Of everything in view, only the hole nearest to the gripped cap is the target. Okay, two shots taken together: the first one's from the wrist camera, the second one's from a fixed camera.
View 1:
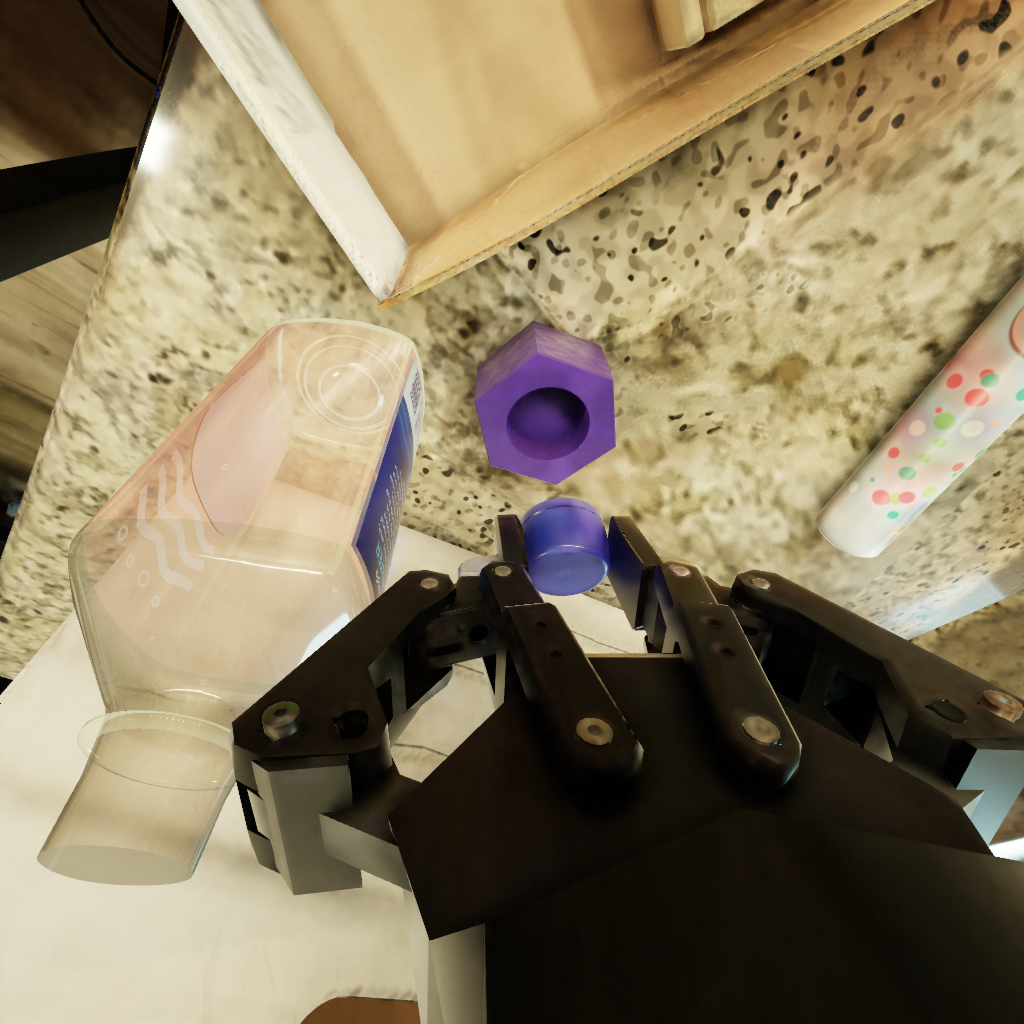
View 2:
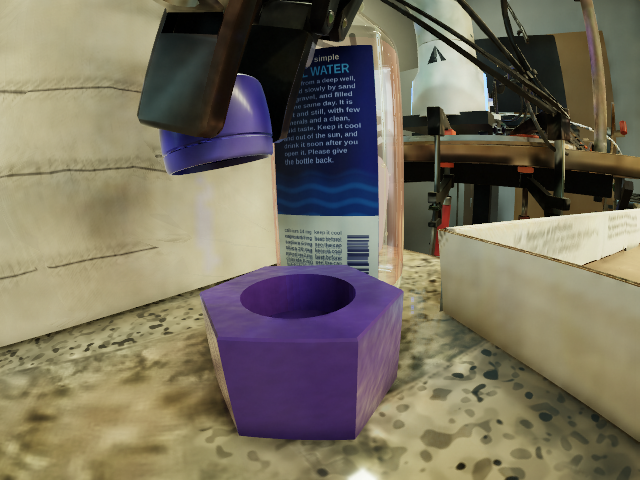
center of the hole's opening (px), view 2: [297, 292]

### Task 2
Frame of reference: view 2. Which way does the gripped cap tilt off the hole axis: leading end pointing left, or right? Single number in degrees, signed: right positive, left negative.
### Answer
7

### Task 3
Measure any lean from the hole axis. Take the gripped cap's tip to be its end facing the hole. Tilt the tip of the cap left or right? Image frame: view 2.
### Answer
Left
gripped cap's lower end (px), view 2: [220, 164]
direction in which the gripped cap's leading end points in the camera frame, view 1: [-0.04, -0.74, 0.68]
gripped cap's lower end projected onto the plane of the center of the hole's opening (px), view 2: [232, 291]

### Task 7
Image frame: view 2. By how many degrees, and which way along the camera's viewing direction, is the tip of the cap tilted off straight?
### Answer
2° toward the camera

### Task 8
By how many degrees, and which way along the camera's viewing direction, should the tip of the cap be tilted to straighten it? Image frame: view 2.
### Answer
2° away from the camera

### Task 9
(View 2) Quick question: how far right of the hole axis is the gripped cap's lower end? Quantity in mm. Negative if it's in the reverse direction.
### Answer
-18.8

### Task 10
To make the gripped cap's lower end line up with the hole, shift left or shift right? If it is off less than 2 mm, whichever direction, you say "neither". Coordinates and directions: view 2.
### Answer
right

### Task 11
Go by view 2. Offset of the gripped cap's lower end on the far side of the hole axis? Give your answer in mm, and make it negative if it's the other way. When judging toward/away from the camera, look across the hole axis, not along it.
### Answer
5.3

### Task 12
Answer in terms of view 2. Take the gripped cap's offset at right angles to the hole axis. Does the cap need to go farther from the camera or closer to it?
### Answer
Closer to the camera, by 5.3 mm.
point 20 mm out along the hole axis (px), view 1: [551, 454]
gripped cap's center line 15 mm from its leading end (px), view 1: [564, 558]
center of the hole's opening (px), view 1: [547, 425]
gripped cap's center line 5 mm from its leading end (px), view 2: [217, 147]
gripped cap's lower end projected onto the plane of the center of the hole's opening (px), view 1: [552, 466]
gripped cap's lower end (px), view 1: [560, 525]
